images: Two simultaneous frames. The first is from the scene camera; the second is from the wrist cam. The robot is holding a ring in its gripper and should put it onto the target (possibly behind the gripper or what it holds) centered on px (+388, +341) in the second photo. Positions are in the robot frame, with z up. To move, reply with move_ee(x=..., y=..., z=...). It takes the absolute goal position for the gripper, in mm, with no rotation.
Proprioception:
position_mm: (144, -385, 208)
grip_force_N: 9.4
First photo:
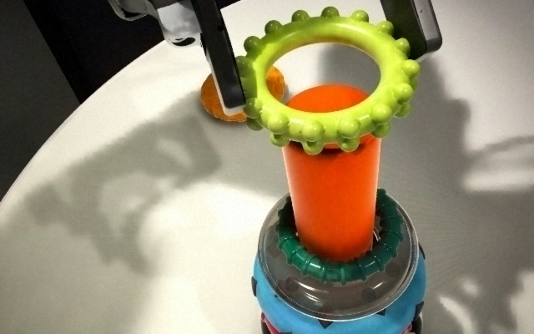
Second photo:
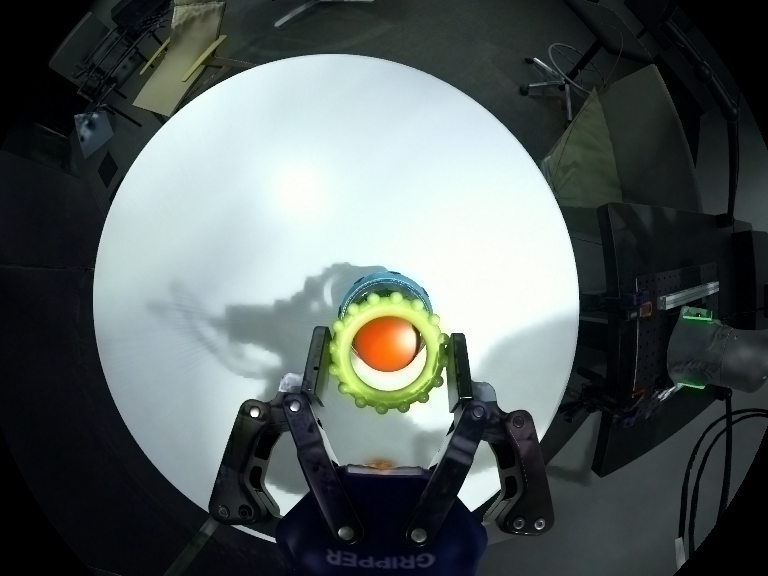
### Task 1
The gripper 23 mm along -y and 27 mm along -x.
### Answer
move_ee(x=117, y=-408, z=208)
